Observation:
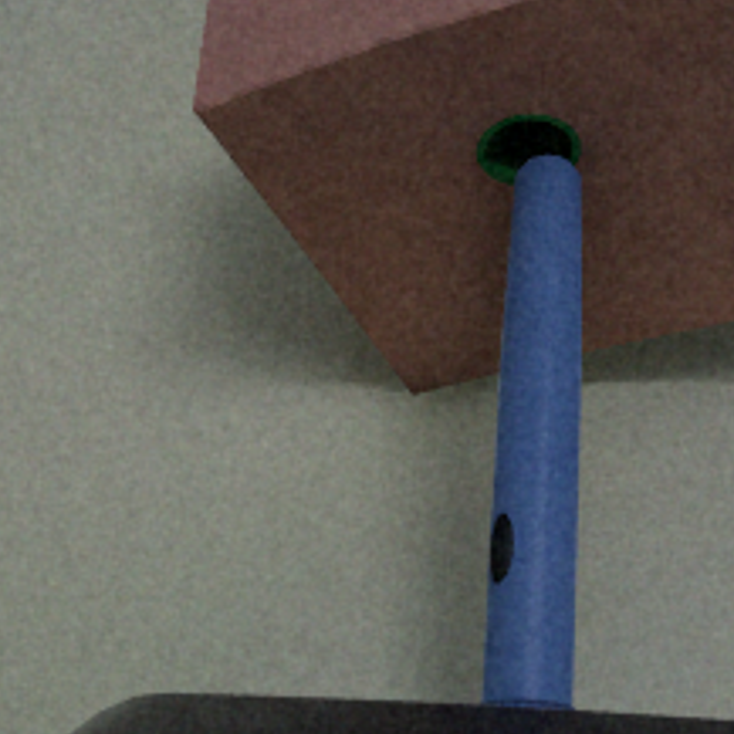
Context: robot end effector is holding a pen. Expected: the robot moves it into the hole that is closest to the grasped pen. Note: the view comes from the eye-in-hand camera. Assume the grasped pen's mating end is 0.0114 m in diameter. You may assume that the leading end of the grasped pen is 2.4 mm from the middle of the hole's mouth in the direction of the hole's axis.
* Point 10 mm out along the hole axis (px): (534, 195)
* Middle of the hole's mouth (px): (528, 150)
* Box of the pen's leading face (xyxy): [517, 151, 579, 185]
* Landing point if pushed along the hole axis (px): (547, 158)
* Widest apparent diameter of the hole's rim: 88 px
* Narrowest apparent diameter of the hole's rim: 60 px
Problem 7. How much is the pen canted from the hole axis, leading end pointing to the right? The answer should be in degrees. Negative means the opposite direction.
7
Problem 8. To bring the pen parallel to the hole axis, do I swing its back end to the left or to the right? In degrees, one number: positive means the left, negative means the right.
-7
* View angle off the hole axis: 43°
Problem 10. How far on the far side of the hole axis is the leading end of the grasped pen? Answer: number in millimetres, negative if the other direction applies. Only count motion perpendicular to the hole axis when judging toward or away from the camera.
2
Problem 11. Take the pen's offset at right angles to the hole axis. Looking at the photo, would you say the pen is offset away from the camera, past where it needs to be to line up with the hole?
Yes
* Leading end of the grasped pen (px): (548, 168)
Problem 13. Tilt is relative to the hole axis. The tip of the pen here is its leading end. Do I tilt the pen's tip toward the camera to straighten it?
No.
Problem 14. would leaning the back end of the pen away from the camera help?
no
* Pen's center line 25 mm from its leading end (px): (543, 306)
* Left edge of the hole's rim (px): (484, 156)
